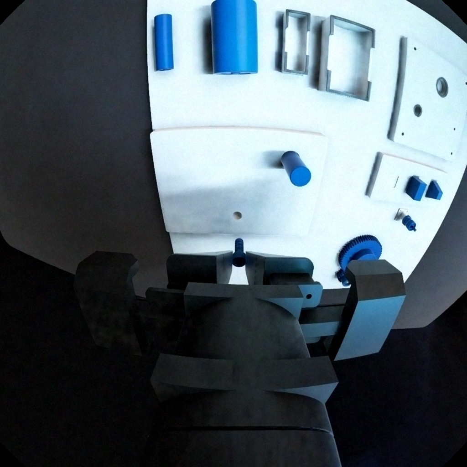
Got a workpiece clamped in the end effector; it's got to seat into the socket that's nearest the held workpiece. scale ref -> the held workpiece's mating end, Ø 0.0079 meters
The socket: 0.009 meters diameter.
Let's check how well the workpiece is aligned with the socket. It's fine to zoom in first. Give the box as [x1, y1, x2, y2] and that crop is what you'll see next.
[190, 160, 290, 260]
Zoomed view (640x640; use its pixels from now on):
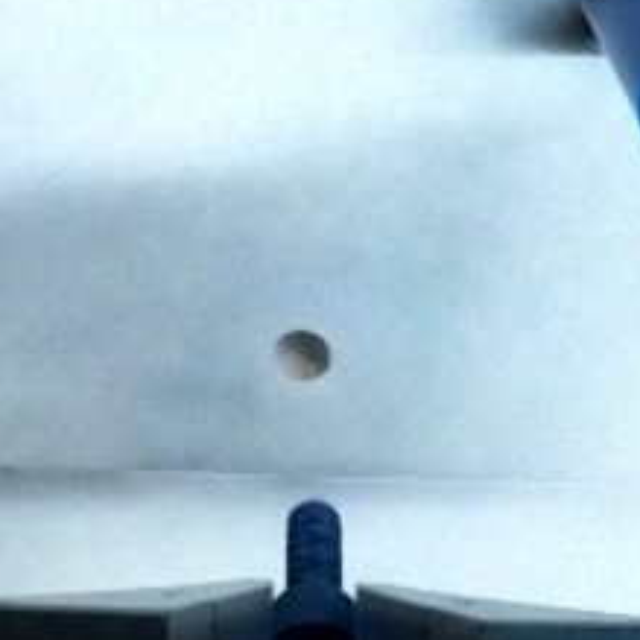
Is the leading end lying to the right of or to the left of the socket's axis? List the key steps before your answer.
Leading end at [314, 521], socket at [300, 357]
Gap along the axis ≈ 18.4 mm
Pushed straight in, it lands at [315, 446]
Its miss has a component of 16.6 px to the right
Scale that way ≈ 6.5 px/mm
Offset = 16.6 / 6.5 = 2.6 mm
Answer: right
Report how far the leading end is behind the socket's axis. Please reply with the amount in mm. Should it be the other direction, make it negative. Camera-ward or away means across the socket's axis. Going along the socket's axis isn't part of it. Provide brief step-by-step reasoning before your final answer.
Leading end at [314, 521], socket at [300, 357]
Gap along the axis ≈ 18.4 mm
Pushed straight in, it lands at [315, 446]
Its miss has a component of 88.4 px away from the viewer
Scale that way ≈ 5.3 px/mm
Offset = 88.4 / 5.3 = 16.7 mm
Answer: +16.7
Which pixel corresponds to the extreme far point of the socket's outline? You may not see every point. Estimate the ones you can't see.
[300, 382]
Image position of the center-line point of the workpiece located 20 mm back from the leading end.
[313, 614]
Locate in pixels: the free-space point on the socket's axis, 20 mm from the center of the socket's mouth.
[298, 436]
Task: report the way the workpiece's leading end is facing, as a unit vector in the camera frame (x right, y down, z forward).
[0.03, -0.61, 0.80]
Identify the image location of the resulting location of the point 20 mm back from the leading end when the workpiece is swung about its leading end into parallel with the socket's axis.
[312, 616]
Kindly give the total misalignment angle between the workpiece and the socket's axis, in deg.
1°
